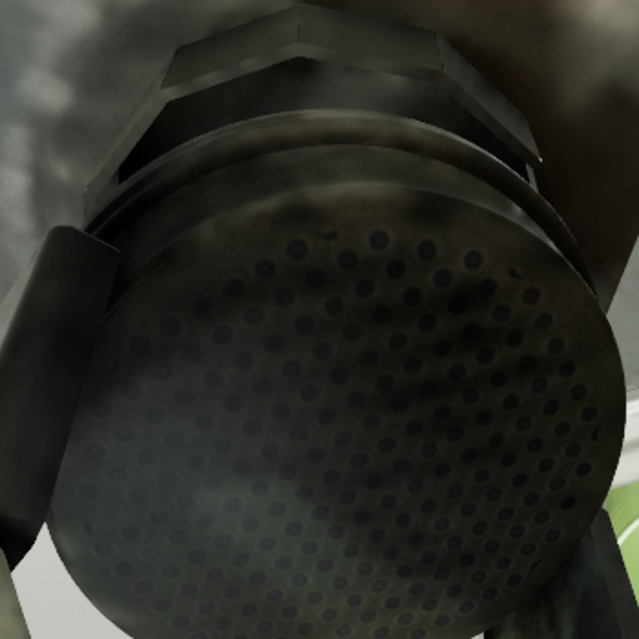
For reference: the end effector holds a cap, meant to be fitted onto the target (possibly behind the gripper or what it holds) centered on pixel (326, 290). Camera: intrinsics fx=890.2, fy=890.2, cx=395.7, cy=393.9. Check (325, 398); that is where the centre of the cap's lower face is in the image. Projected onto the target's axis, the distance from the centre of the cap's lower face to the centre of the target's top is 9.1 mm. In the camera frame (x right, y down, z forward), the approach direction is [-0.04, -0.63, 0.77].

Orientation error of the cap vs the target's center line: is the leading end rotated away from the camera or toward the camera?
Away
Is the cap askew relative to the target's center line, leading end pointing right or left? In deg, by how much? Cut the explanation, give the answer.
Left, 10°
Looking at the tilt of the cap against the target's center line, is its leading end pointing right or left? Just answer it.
Left
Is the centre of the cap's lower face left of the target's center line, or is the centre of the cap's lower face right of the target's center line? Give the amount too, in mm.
Right, 0.3 mm
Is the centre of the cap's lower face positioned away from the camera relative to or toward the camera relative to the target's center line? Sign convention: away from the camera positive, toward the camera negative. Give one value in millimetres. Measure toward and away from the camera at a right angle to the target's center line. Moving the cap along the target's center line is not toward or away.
+10.8
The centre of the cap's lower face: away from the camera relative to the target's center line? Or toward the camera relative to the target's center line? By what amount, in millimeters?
Away, 10.8 mm
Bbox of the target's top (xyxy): [82, 42, 567, 464]
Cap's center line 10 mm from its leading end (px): (339, 440)
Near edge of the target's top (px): (333, 42)
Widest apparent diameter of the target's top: 488 px
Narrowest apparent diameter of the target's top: 413 px
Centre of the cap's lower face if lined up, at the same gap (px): (325, 330)
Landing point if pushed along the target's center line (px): (326, 356)
